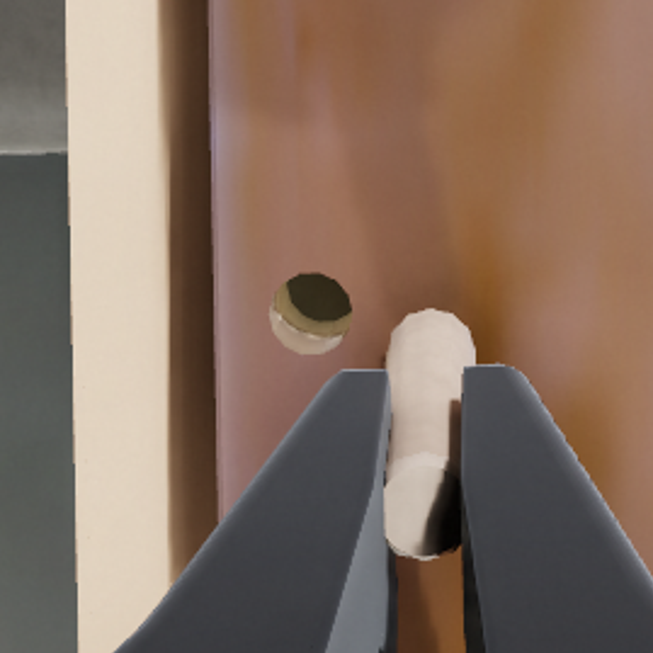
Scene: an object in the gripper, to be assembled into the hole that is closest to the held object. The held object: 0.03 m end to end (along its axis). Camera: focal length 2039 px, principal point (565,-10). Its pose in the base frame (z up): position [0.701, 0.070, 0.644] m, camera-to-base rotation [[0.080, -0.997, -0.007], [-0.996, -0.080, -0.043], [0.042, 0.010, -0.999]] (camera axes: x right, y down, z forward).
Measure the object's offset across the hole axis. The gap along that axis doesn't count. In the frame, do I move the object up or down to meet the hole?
up

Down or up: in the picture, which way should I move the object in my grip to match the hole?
up

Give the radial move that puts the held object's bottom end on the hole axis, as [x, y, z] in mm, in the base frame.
[1.2, 8.1, 0.0]

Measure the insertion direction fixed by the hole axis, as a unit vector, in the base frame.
[0.00, 0.00, -1.00]

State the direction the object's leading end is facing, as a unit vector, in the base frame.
[0.08, 0.02, -1.00]

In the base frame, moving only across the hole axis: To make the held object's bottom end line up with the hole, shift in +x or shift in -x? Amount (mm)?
1.2 mm +x

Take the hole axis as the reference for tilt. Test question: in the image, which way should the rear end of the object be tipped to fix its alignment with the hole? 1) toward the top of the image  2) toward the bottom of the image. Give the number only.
1

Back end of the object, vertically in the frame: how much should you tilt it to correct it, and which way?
4.9°, up

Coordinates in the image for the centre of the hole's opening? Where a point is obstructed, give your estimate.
(310,313)

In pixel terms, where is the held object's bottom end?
(431,348)

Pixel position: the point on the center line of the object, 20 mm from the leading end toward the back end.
(427,447)

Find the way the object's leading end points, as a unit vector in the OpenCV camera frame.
[-0.05, -0.10, 0.99]

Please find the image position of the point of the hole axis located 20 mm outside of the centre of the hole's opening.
(281,374)

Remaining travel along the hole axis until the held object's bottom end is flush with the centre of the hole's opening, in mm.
Unclear from nearly end-on: roughly 0 to 7 mm. A look from the side would help.

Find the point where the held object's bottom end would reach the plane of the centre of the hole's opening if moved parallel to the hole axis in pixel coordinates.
(432,341)

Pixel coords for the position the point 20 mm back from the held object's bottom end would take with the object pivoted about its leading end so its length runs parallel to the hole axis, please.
(422,416)

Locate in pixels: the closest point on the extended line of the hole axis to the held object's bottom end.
(307,320)
